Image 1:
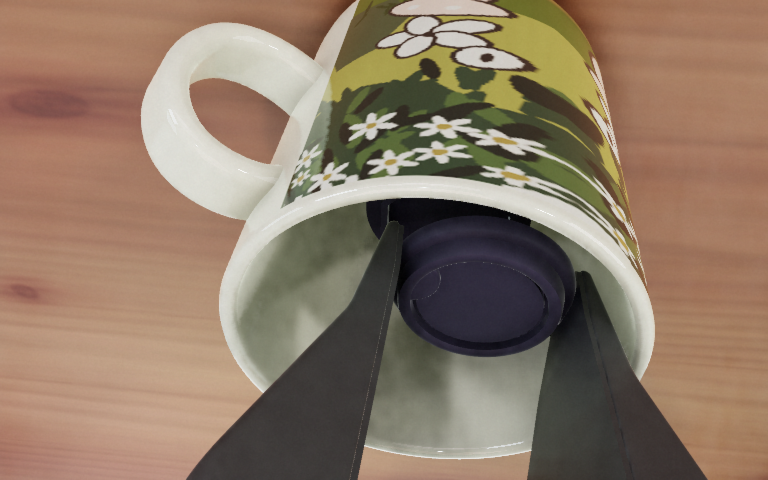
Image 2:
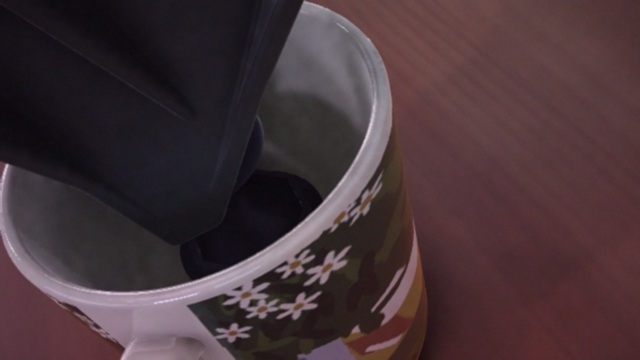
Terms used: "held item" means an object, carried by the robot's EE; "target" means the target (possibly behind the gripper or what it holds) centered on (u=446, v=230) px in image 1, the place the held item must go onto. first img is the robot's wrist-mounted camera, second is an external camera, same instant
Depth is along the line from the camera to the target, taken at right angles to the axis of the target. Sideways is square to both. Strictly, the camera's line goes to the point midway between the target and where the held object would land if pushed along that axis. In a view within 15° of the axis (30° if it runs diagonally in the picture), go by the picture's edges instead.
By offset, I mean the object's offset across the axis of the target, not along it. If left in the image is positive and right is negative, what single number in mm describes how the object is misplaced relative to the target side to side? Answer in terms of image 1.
-7.6 mm
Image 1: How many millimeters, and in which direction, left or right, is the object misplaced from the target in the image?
7.6 mm, right
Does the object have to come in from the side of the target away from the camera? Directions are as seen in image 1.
No
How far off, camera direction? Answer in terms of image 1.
5.1 mm too close to the camera.
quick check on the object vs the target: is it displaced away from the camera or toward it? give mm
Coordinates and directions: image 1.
toward the camera, 5.1 mm
